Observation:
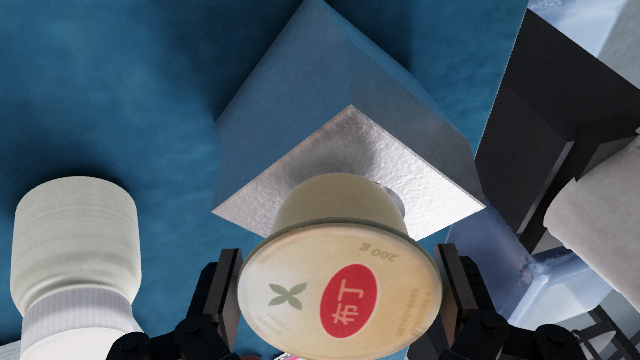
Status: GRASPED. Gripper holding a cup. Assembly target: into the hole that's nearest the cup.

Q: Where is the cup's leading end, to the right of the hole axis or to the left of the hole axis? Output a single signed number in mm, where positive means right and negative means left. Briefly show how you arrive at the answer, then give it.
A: Leading end at (338, 219), hole at (344, 216)
Gap along the axis ≈ 16.3 mm
Pushed straight in, it lands at (337, 191)
Its miss has a component of 5.8 px left
Scale that way ≈ 1.99 px/mm
Offset = 5.8 / 1.99 = 2.9 mm
=> -2.9

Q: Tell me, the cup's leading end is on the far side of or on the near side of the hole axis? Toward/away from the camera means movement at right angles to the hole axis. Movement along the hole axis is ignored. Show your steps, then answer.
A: Leading end at (338, 219), hole at (344, 216)
Gap along the axis ≈ 16.3 mm
Pushed straight in, it lands at (337, 191)
Its miss has a component of 24.8 px to the near side
Scale that way ≈ 1.19 px/mm
Offset = 24.8 / 1.19 = 20.8 mm
=> Near side

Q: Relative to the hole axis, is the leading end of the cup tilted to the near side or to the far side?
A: Far side
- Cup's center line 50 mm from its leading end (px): (338, 302)
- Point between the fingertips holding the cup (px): (337, 257)
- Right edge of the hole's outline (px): (405, 215)
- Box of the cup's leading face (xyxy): [280, 171, 395, 261]
